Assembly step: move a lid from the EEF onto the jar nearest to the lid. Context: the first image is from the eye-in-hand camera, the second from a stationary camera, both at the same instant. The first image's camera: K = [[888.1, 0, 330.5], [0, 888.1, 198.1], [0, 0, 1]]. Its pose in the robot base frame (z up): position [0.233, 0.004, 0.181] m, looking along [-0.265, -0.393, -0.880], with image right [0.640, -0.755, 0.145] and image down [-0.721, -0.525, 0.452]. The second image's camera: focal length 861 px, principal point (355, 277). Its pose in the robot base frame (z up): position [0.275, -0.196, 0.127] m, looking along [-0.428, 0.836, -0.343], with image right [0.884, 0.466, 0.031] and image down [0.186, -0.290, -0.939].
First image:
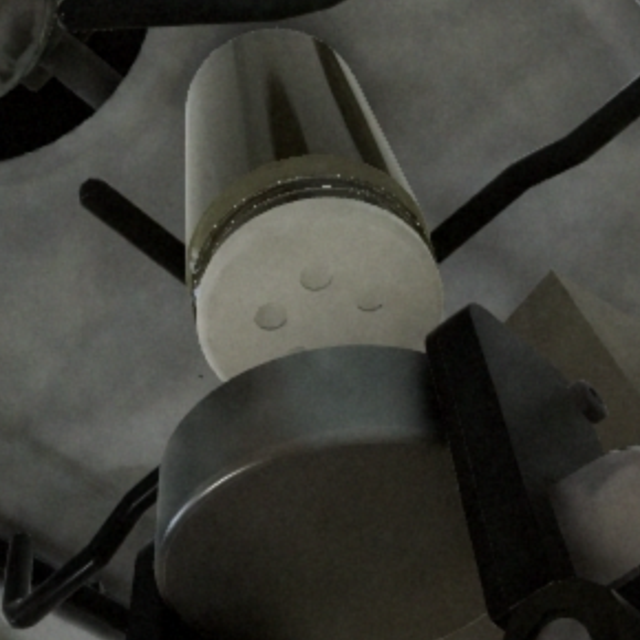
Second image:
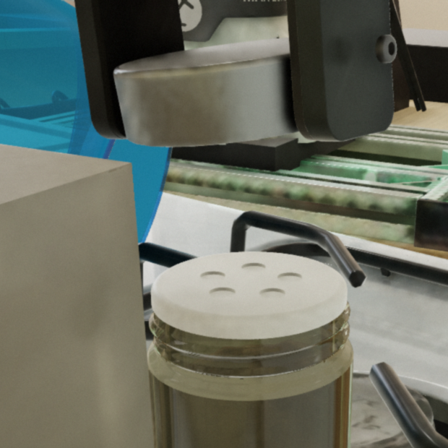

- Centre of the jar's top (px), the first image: (323, 320)
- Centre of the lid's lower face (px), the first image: (339, 470)
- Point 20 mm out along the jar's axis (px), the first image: (343, 403)
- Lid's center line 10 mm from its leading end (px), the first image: (349, 541)
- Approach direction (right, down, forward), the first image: [-0.14, -0.45, 0.88]
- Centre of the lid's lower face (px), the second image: (244, 121)
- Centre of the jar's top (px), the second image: (250, 280)
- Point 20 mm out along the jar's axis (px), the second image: (249, 184)
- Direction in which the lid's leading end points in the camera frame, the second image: [0.11, 0.93, 0.34]
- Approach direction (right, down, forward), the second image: [-0.03, 0.94, 0.34]
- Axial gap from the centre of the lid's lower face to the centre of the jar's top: 31.8 mm
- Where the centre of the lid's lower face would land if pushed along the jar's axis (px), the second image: (246, 276)
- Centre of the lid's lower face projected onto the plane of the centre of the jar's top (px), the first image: (308, 324)
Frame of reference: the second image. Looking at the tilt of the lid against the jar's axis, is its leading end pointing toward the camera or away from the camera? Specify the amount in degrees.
Toward, 1.0 degrees
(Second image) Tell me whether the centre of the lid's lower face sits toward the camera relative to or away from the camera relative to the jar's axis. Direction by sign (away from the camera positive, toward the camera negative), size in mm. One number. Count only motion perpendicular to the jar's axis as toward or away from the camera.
2.3
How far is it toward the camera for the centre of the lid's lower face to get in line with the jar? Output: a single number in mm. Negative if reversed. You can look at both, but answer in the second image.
2.3
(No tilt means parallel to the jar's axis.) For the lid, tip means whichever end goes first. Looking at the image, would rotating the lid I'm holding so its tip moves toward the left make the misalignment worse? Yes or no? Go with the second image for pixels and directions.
No
